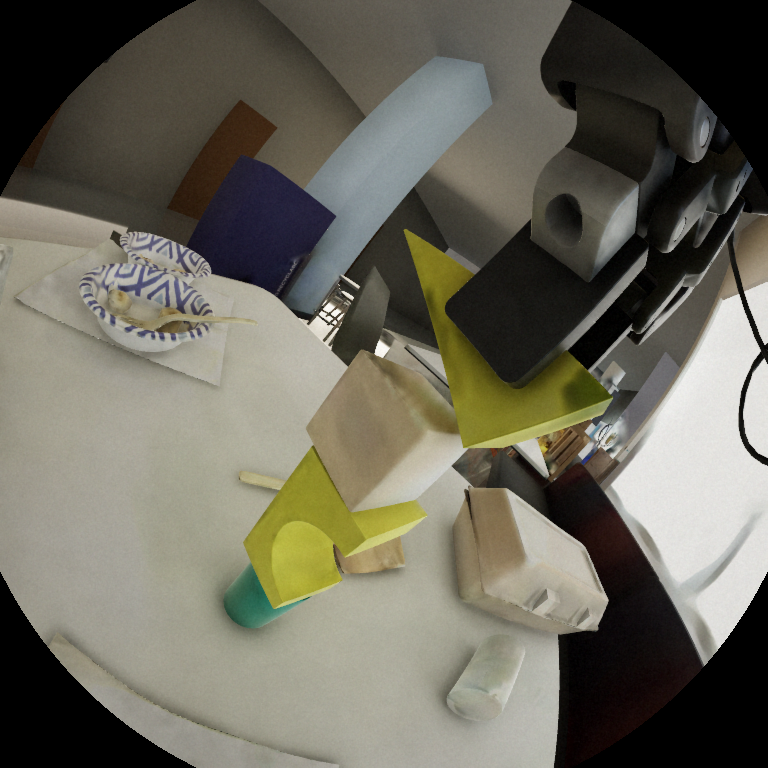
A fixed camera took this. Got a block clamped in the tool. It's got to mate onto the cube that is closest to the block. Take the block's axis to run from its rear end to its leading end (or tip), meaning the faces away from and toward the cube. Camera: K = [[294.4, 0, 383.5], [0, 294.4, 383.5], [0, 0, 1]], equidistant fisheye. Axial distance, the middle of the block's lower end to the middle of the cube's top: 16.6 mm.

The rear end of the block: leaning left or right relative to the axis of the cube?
Right
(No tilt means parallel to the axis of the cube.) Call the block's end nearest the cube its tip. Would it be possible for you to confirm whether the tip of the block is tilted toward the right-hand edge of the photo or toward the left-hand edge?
It is tilted toward the left-hand edge.
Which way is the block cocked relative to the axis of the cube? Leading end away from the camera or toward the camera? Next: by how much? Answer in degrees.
16° away
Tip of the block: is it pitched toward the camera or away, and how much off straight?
Away, 16°
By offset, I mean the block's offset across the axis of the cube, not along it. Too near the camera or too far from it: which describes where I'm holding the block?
Too far from it.
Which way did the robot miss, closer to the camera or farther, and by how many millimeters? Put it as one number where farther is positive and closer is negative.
+5.8 mm
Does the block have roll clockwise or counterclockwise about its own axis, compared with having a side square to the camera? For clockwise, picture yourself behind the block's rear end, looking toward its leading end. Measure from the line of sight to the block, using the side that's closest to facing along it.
Clockwise
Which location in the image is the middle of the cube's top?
(424, 394)
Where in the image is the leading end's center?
(456, 335)
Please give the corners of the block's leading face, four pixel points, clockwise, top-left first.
(403, 229), (450, 276), (502, 447), (462, 448)
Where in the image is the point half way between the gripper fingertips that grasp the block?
(499, 368)
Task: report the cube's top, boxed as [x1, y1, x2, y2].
[359, 346, 481, 437]
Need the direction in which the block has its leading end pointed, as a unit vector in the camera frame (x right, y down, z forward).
[-0.77, 0.34, 0.54]
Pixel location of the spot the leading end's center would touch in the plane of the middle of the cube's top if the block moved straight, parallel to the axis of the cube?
(417, 382)
